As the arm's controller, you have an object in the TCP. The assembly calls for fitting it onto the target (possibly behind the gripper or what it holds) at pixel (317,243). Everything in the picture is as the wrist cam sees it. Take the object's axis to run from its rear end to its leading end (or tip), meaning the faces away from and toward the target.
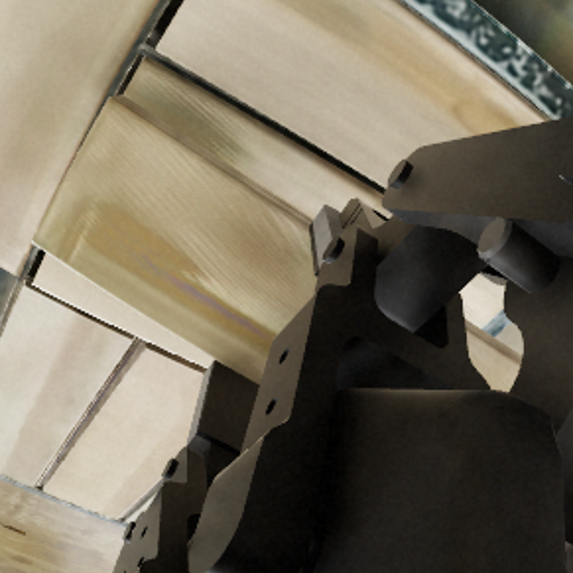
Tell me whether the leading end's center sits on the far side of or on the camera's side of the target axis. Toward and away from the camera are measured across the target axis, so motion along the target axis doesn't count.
far side
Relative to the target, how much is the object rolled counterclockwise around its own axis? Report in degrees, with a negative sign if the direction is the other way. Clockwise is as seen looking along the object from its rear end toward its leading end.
0
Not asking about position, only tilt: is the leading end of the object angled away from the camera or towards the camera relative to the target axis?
away
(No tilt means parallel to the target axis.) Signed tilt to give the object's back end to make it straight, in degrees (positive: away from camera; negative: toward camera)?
+18°
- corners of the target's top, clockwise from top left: [141, 58], [525, 289], [437, 369], [73, 186]
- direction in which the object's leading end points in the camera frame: [-0.02, -0.25, 0.97]
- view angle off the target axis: 36°
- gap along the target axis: 27 mm
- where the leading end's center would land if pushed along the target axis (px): [305, 250]
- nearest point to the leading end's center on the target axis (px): [321, 302]
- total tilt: 18°
